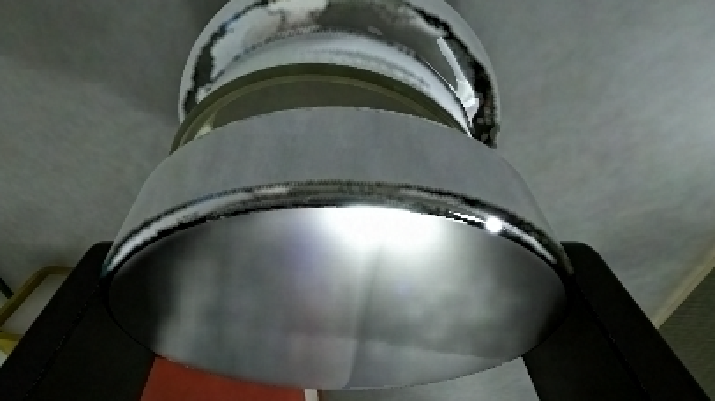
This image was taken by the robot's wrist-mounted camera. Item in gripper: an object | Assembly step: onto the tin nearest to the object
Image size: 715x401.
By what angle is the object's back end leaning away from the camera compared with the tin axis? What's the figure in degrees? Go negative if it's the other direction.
8
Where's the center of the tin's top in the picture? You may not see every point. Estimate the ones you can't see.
[320, 217]
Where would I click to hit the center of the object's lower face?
[331, 256]
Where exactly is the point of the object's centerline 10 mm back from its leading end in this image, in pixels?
[332, 317]
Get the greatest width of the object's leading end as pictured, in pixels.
400 px
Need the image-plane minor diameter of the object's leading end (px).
221 px
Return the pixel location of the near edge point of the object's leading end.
[360, 105]
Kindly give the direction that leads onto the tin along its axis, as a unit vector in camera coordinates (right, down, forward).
[0.12, -0.55, 0.83]
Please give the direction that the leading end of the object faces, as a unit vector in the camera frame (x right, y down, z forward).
[0.02, -0.67, 0.74]
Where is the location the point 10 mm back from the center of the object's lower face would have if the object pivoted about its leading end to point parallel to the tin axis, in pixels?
[325, 312]
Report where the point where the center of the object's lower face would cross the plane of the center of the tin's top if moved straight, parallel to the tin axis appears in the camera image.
[335, 220]
